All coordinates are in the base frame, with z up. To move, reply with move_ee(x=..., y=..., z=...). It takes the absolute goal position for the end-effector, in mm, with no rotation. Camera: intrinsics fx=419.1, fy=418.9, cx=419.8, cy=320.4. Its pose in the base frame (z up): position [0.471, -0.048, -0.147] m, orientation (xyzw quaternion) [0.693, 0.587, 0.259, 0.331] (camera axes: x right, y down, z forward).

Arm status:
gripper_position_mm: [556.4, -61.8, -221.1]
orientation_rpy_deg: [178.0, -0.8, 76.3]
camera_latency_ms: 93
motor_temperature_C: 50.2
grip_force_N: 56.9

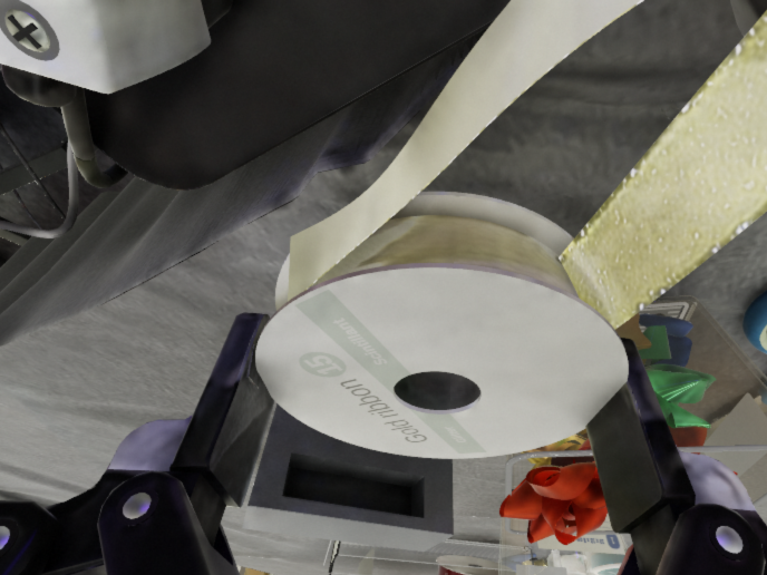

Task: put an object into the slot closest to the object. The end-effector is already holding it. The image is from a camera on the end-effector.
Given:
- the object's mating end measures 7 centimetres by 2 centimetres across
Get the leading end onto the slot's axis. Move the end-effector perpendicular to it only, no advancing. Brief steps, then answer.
Now at [556.4, -61.8, -221.1]
Move by [7.4, 12.0, -9.9]
x: 556.4 + 7.4 = 563.8
y: -61.8 + 12.0 = -49.8
z: -221.1 - 9.9 = -231.0
Final answer: move_ee(x=563.8, y=-49.8, z=-231.0)
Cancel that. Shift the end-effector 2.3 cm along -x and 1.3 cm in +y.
move_ee(x=533.4, y=-48.8, z=-221.1)
